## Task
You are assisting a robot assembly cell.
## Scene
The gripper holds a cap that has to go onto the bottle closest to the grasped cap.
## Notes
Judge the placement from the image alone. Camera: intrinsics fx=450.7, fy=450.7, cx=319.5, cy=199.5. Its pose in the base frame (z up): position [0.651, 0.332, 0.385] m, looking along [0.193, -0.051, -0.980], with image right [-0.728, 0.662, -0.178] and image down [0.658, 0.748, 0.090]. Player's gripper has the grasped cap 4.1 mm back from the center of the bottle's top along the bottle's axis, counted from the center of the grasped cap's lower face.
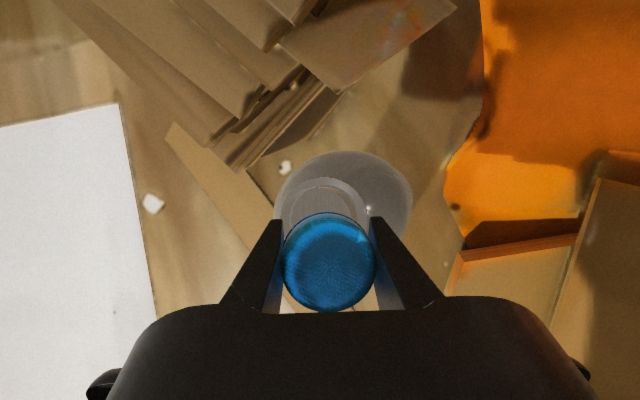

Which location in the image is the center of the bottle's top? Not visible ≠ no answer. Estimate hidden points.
[316, 223]
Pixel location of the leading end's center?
[327, 256]
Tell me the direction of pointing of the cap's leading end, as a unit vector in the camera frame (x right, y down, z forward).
[-0.04, -0.07, 1.00]
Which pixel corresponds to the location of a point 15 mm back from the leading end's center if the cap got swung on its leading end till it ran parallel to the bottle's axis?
[319, 266]
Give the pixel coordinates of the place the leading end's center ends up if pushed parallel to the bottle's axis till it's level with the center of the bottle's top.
[328, 253]
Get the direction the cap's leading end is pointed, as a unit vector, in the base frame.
[0.17, -0.13, -0.98]
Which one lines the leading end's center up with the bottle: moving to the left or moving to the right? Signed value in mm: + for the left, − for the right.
4.7
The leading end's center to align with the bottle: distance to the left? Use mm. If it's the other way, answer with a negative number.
4.7
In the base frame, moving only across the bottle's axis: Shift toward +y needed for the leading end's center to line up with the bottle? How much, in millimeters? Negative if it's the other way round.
-11.3
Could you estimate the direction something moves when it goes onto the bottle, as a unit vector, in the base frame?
[0.00, 0.00, -1.00]
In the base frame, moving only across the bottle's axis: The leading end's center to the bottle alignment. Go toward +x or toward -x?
-x
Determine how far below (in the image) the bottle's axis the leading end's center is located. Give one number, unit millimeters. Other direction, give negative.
11.1
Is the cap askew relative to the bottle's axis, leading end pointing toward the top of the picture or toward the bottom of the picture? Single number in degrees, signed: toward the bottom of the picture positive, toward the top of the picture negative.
1
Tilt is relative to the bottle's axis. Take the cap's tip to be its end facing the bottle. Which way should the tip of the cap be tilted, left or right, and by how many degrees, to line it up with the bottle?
Right, 12 degrees
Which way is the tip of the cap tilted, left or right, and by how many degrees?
Left, 12 degrees
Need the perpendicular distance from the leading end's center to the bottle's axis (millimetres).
12.0 mm
